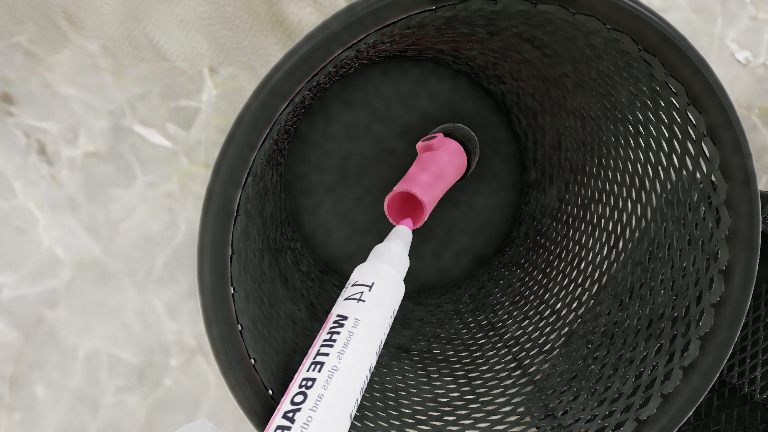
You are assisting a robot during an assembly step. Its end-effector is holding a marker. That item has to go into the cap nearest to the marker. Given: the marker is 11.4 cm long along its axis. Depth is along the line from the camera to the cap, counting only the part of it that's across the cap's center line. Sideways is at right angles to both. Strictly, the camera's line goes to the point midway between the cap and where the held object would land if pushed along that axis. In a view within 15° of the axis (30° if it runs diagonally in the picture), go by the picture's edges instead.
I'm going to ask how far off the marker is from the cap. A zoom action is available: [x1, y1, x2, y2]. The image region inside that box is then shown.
[330, 180, 470, 320]
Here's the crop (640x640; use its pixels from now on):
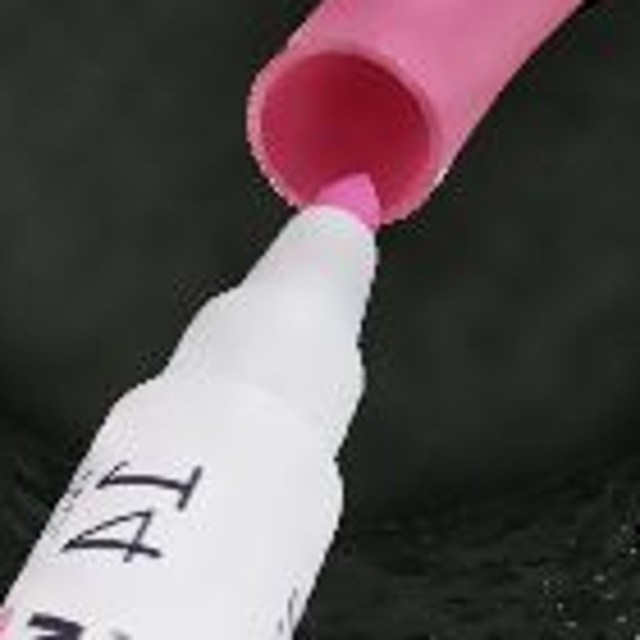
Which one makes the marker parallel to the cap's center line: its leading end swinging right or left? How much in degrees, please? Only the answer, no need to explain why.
6° right
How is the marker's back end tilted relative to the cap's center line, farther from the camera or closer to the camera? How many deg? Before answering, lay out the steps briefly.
If it were straight, the marker would be seen about 31° from end-on
It's seen about 35° from end-on
Its back end leans 35 - 31 = 4° farther from the camera, so its leading end points closer to the camera
Final answer: 4° farther
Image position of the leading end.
[363, 179]
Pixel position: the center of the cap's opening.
[344, 134]
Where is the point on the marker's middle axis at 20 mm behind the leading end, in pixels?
[249, 415]
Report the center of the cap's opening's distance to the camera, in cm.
12.8 cm
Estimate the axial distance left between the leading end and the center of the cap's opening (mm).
2.9
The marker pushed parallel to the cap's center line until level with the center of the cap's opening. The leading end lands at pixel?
[380, 155]
